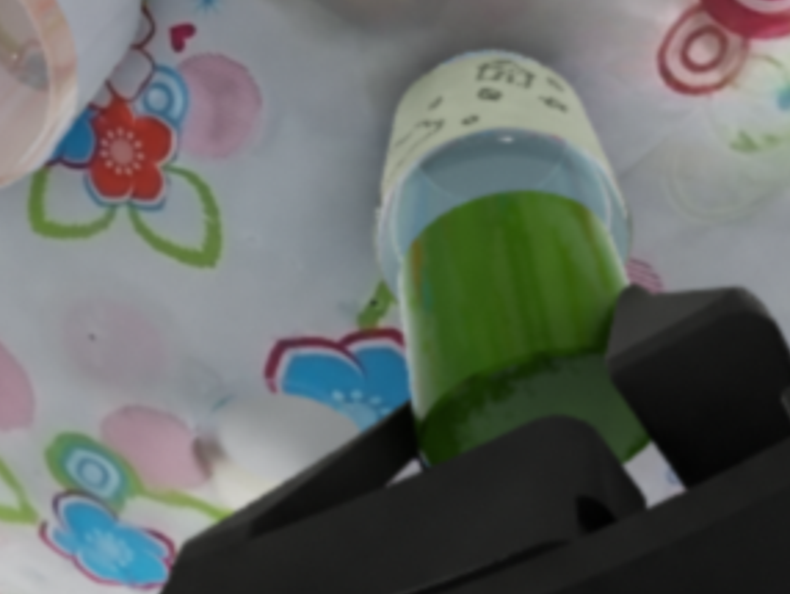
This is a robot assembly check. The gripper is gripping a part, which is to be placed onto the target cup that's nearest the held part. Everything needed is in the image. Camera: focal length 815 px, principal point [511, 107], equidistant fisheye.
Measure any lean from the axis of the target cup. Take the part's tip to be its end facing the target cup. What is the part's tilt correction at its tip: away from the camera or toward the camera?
The tip needs 10° away from the camera.
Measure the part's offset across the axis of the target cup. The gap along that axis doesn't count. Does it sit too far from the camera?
No.
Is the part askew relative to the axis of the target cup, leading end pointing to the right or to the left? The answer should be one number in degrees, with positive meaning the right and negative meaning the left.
-4
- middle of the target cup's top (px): [505, 252]
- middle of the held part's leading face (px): [508, 276]
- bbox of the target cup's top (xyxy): [381, 142, 626, 346]
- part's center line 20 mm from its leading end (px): [524, 339]
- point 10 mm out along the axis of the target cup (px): [508, 275]
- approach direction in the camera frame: [-0.08, -0.40, 0.91]
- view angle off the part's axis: 46°
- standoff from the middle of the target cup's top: 15.7 mm
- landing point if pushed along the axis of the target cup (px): [503, 240]
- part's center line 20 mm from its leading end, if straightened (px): [515, 329]
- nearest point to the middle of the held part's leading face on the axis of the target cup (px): [510, 288]
